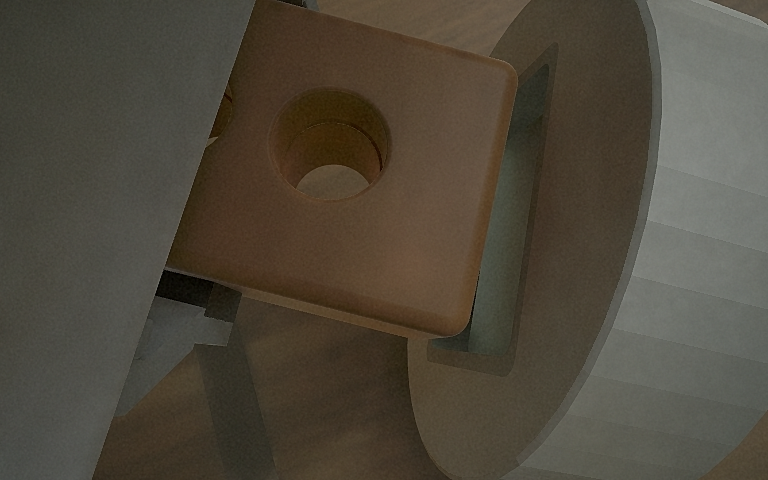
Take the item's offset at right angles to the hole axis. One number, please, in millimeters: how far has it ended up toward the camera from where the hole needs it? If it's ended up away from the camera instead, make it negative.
+4.8 mm

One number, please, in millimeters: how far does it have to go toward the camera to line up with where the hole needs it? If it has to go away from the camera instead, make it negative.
-4.8 mm

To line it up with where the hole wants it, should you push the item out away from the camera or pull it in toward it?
Push out

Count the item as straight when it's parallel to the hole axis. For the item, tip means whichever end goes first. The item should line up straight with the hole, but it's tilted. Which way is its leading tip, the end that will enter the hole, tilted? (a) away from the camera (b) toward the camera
b
